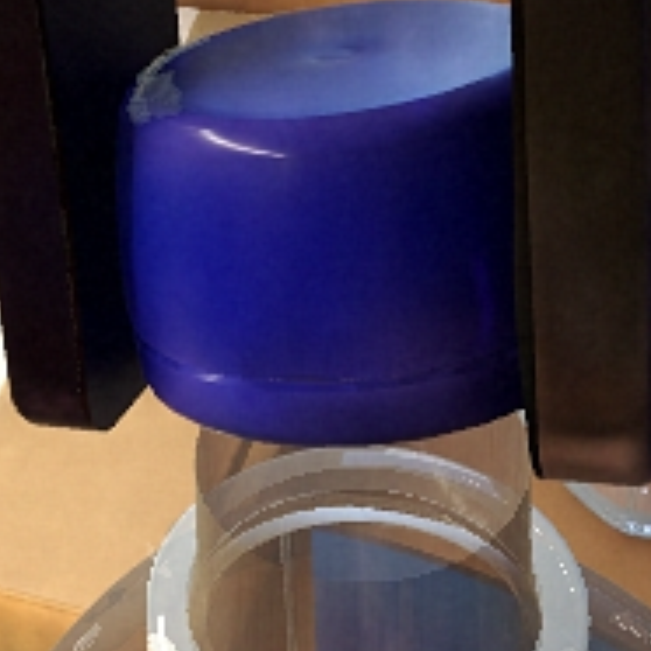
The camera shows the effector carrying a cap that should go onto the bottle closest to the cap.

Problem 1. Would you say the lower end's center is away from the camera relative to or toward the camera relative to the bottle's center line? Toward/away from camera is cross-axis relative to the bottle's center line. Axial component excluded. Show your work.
Lower end at (358, 353), bottle at (357, 454)
Gap along the axis ≈ 8.9 mm
Pushed straight on, it lands at (358, 435)
Its miss has a component of 19.0 px away from the camera
Scale that way ≈ 10.32 px/mm
Offset = 19.0 / 10.32 = 1.8 mm
Answer: away
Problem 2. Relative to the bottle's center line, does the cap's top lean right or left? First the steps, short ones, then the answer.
Lower end at (358, 353)
20 mm back along its center line: (336, 80)
If it were straight, that would be at (356, 135)
The difference has a component of 19.9 px left
At about 16.65 px/mm, that's 19.9 / 16.65 = 1.2 mm
Its top leans asin(1.2 / 20) = 3° that way, so its lower end points right
Answer: left
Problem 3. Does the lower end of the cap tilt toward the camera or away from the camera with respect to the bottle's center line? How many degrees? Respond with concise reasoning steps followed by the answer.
Lower end at (358, 353)
20 mm back along its center line: (336, 80)
If it were straight, that would be at (356, 135)
The difference has a component of 73.9 px away from the camera
At about 10.05 px/mm, that's 73.9 / 10.05 = 7.4 mm
Its top leans asin(7.4 / 20) = 22° that way, so its lower end points toward the camera
Answer: toward, 22°
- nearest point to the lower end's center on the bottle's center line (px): (356, 372)
